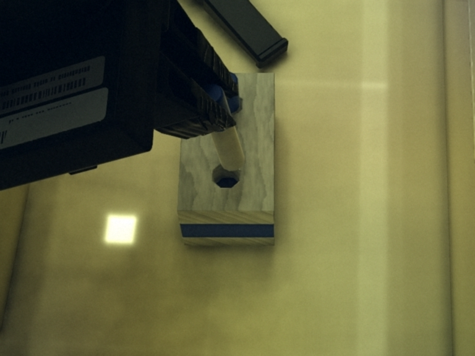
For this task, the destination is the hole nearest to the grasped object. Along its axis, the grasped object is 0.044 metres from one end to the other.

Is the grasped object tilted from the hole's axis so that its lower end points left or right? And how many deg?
7° right

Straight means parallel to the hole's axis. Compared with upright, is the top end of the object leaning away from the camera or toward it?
away

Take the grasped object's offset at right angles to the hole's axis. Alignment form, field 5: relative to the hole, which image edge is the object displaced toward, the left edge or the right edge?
Right edge

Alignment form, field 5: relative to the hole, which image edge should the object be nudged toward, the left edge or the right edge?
Left edge
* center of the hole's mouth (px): x=226, y=175
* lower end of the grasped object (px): x=232, y=161
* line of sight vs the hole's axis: 29°
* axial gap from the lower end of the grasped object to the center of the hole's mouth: 11 mm
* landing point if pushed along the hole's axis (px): x=234, y=175
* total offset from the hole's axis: 3 mm
